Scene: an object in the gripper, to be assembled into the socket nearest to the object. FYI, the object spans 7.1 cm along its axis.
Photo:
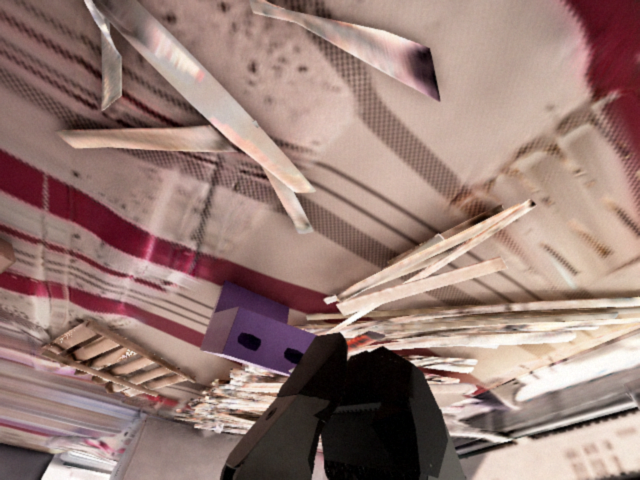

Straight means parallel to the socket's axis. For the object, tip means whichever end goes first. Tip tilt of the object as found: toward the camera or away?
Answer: As found, the tip is tilted 6° away from the camera.
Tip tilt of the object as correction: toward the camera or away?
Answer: As correction, the tip should be tilted 6° toward the camera.
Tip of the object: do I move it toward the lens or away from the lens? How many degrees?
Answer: Toward the lens, 6°
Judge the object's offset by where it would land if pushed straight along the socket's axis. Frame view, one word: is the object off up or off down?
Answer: down
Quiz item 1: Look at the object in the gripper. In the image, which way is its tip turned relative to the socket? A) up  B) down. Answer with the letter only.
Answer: B
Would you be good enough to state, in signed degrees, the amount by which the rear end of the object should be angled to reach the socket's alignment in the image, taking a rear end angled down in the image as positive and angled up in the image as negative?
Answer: +13°
